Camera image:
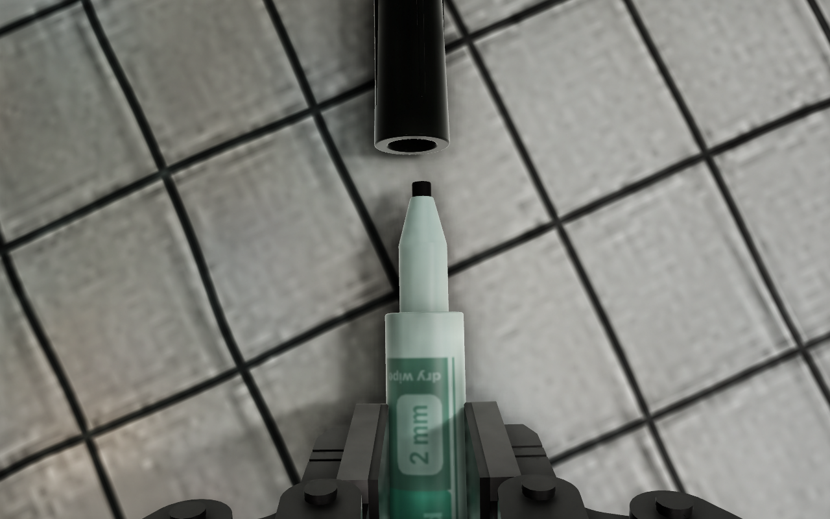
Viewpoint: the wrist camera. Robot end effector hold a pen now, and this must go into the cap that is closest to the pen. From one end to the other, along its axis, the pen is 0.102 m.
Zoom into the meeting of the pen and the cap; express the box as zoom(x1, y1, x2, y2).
zoom(310, 80, 550, 320)
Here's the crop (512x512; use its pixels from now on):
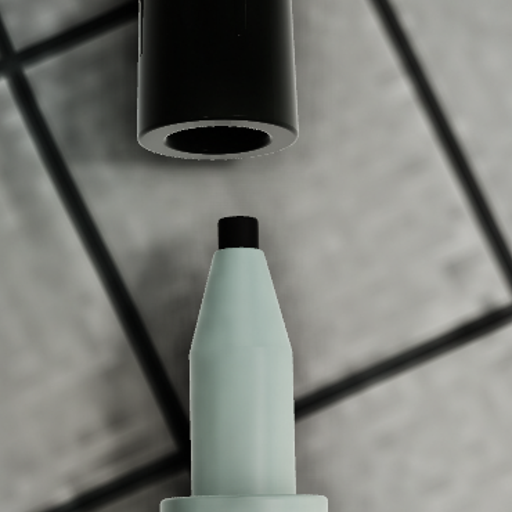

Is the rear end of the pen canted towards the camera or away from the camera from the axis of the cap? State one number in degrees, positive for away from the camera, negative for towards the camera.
0

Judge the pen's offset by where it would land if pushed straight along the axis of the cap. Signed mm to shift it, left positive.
2 mm

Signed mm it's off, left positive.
-2 mm
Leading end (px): (238, 220)
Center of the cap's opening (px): (218, 140)
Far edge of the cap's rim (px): (218, 153)
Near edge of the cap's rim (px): (217, 126)
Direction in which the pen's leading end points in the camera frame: [-0.02, -0.99, 0.11]
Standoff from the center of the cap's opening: 8 mm
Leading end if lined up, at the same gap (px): (219, 220)
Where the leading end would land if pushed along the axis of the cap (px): (236, 140)
